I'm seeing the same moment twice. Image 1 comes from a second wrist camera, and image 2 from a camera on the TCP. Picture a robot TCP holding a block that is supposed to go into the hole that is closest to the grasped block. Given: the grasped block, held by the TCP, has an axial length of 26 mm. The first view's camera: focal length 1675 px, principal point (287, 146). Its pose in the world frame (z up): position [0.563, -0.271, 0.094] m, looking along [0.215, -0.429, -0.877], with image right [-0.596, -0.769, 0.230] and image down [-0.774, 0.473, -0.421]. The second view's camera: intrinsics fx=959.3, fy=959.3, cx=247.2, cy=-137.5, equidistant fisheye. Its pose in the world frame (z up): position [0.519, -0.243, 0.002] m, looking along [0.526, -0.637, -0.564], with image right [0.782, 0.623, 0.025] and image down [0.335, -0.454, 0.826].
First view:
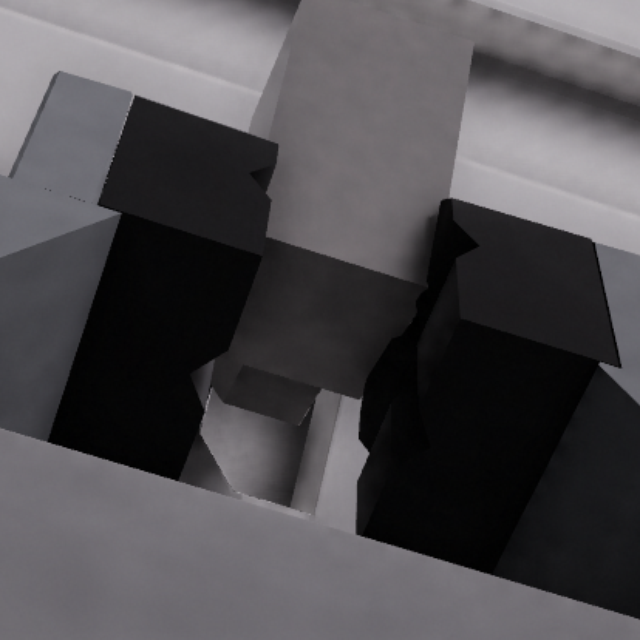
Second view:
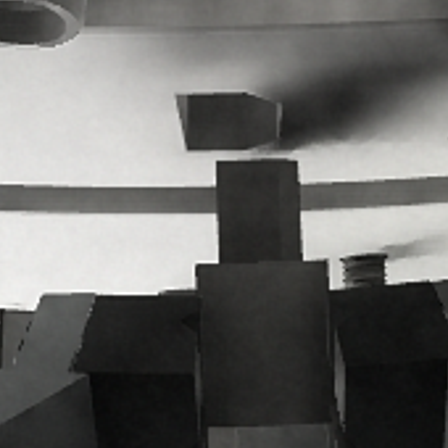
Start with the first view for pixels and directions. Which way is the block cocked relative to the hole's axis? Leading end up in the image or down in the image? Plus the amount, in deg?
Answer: Down, 9°
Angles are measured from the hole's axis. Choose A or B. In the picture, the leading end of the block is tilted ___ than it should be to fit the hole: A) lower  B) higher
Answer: A
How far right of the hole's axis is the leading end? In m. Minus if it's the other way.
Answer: -0.0018
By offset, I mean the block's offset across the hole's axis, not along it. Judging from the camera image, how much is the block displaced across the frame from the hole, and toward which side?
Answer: 1.8 mm toward the left
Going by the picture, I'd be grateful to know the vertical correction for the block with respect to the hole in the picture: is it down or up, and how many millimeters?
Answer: Down, 3.9 mm
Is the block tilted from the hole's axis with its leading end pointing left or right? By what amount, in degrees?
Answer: Left, 2°
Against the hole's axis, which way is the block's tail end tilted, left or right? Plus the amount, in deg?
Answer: Right, 2°
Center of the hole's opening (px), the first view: (281, 382)
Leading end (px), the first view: (269, 318)
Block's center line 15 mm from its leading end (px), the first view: (321, 216)
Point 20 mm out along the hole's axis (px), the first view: (347, 295)
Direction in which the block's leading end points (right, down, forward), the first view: [-0.26, 0.56, 0.79]
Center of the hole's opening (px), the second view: (229, 125)
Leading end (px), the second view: (256, 168)
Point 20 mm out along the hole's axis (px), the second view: (233, 316)
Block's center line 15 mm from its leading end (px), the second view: (261, 309)
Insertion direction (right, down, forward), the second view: [-0.03, -0.83, 0.56]
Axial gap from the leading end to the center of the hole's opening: 0.0038 m
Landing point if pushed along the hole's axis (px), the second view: (255, 135)
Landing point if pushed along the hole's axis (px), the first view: (258, 333)
